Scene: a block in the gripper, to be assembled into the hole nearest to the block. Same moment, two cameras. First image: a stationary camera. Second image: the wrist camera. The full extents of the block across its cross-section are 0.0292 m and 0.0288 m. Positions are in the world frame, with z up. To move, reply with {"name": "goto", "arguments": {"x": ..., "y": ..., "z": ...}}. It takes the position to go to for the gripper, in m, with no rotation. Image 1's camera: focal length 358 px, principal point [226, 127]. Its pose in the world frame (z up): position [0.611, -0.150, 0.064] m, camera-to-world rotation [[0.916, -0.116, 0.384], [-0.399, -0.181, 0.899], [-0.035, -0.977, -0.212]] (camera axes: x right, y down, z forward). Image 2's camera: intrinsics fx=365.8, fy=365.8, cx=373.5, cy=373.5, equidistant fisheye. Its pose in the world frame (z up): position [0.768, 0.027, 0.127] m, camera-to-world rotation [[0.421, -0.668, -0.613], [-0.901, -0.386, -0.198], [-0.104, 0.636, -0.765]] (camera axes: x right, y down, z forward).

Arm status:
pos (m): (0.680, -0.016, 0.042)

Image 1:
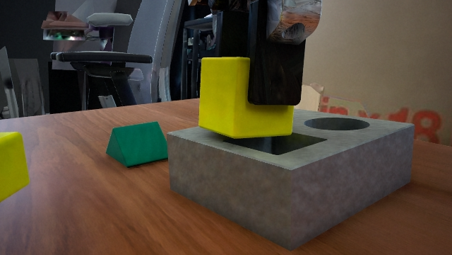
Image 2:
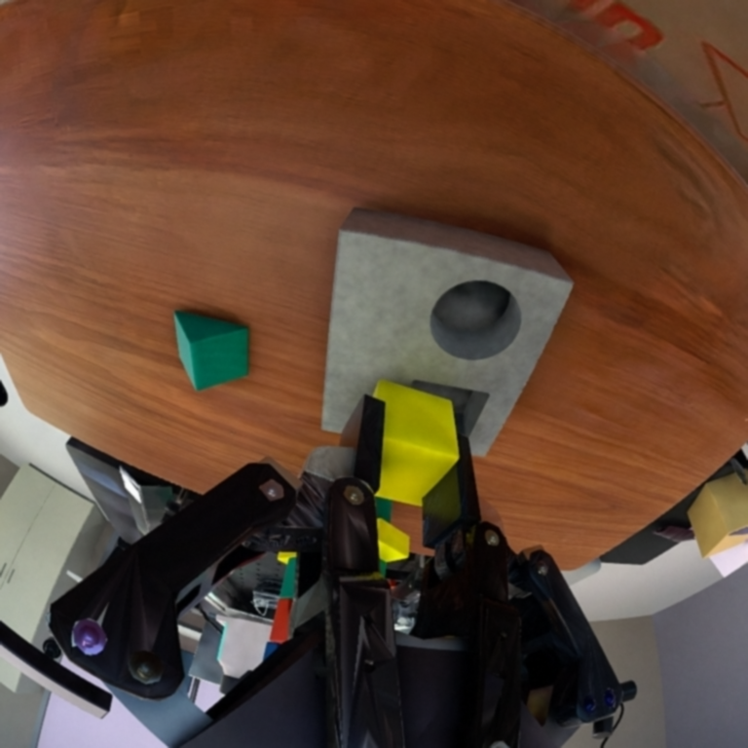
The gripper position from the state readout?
(0.680, -0.016, 0.042)
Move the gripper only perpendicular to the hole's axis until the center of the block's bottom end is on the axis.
{"name": "goto", "arguments": {"x": 0.687, "y": -0.029, "z": 0.042}}
